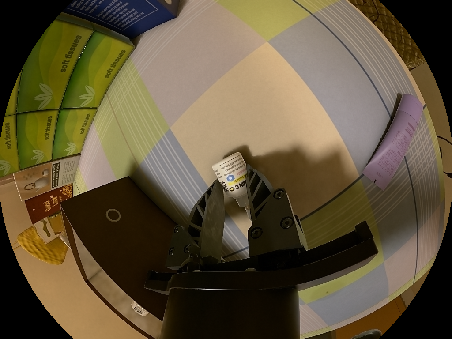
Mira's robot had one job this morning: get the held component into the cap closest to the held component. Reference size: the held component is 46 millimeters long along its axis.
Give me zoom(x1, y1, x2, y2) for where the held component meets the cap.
zoom(190, 130, 290, 230)
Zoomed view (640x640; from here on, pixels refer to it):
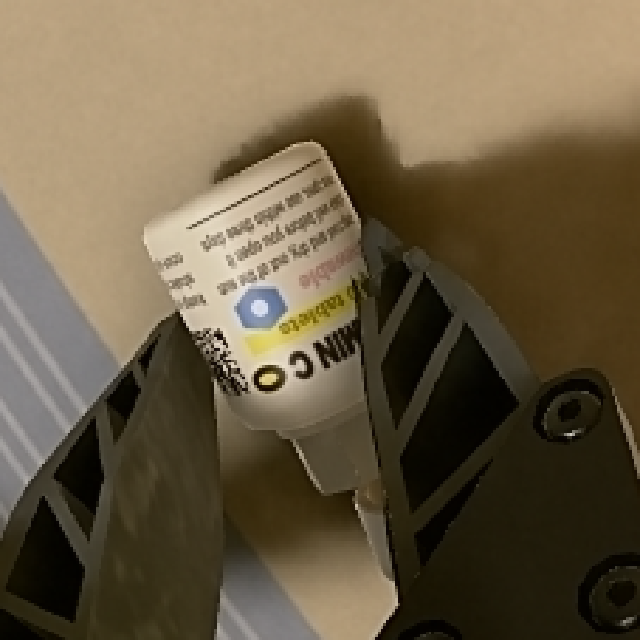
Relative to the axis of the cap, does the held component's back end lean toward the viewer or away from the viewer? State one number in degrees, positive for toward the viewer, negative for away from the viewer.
-1
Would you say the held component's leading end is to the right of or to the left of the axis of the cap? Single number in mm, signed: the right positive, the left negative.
-8
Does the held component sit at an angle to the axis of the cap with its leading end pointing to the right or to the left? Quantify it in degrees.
8° right
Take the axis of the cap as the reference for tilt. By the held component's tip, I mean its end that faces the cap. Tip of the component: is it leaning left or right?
Right.
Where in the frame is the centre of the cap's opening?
(426,474)
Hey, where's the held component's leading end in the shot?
(368,461)
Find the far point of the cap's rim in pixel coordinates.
(418,453)
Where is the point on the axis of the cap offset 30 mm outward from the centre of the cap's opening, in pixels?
(365,287)
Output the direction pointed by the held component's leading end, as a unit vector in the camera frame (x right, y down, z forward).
[0.46, 0.89, 0.07]
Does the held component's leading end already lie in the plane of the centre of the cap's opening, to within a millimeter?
no
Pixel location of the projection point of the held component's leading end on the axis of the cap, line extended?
(415,440)
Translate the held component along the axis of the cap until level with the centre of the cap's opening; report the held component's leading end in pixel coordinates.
(380,496)
